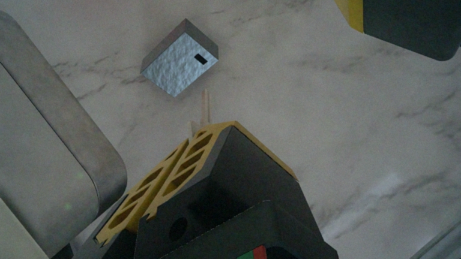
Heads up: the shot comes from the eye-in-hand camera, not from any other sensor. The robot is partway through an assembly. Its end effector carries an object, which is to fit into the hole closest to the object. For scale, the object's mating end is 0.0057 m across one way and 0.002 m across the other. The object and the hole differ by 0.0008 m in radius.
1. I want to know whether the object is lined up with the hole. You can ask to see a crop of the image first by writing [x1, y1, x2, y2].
[130, 0, 270, 140]
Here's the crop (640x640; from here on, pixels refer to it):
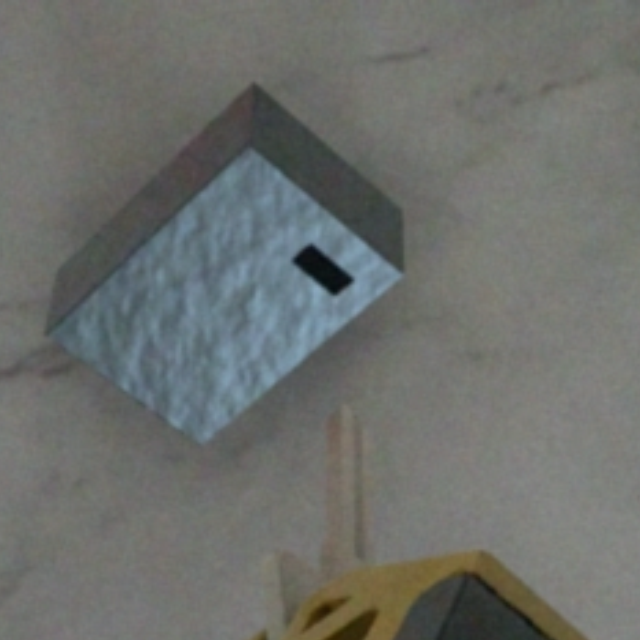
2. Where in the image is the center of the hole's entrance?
[323, 270]
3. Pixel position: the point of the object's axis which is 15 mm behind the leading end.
[349, 506]
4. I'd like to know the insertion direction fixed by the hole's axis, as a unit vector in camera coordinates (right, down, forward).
[-0.04, -0.69, 0.73]
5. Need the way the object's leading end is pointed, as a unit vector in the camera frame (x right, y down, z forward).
[-0.06, -0.68, 0.74]
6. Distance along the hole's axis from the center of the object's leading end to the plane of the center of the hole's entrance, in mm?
30 mm
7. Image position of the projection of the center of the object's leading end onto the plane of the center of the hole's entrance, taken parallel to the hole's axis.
[348, 252]
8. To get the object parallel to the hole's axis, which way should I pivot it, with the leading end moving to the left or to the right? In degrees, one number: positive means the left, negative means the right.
-1
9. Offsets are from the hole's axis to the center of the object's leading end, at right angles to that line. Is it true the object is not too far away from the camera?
Yes
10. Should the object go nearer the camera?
No
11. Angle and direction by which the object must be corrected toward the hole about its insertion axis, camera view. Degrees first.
9° counterclockwise
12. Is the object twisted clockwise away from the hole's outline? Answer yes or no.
Yes
